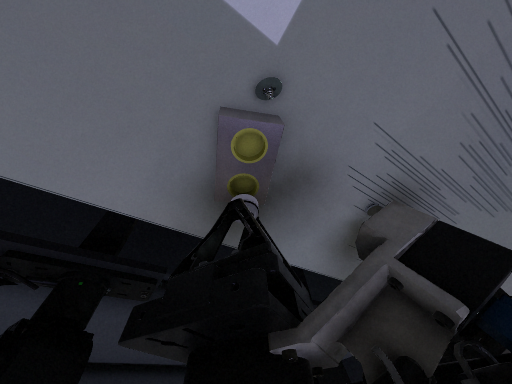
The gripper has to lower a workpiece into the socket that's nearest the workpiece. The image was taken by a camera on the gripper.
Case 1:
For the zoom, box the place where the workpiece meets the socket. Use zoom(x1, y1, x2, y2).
zoom(190, 150, 290, 250)
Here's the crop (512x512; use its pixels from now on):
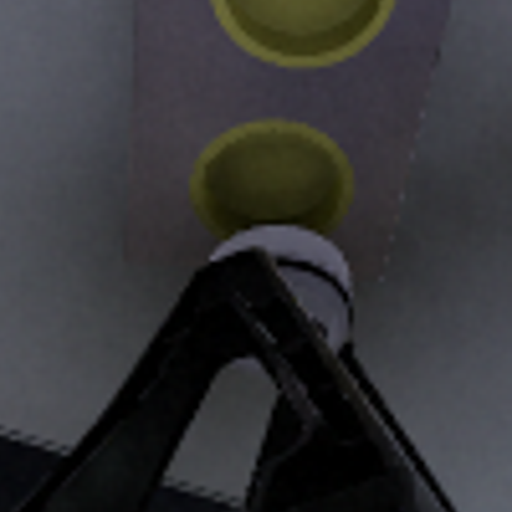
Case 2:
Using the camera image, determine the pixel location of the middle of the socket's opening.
(272,190)
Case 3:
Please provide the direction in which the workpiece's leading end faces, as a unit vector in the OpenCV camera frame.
[-0.06, -0.61, 0.79]
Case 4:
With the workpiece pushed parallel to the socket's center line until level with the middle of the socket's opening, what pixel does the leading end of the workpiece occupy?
(273,216)
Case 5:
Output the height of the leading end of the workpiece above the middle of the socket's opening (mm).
20.1 mm
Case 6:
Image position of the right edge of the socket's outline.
(342,186)
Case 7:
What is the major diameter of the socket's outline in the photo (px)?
141 px
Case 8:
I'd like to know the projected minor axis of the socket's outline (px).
114 px
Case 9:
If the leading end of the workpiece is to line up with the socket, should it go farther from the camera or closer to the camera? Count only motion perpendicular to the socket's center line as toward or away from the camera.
Closer
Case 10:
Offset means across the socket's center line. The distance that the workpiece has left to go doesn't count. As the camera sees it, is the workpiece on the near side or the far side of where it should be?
the far side
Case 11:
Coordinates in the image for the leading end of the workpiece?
(276,280)
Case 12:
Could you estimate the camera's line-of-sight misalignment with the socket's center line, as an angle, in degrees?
35 degrees
